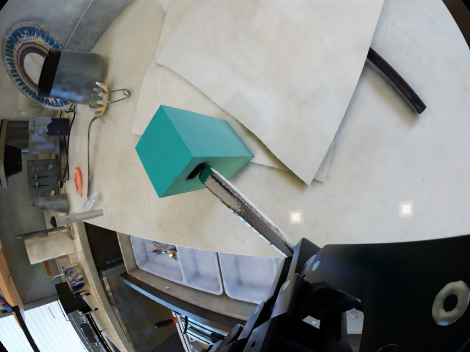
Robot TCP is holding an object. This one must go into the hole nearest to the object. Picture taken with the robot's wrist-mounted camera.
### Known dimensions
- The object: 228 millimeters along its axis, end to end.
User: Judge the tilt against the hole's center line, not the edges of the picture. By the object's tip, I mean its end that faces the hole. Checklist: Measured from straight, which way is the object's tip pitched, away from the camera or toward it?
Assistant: The tip is pitched 16° away from the camera.
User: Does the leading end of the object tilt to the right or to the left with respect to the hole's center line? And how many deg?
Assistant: left, 11 degrees
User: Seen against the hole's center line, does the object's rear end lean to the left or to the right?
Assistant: right
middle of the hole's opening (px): [196, 171]
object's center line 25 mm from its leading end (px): [223, 190]
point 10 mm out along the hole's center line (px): [203, 182]
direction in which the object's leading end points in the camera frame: [-0.67, -0.56, 0.48]
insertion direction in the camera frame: [-0.56, -0.79, 0.25]
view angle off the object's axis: 53 degrees
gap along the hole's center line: 2.0 mm
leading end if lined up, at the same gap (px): [197, 173]
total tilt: 19 degrees
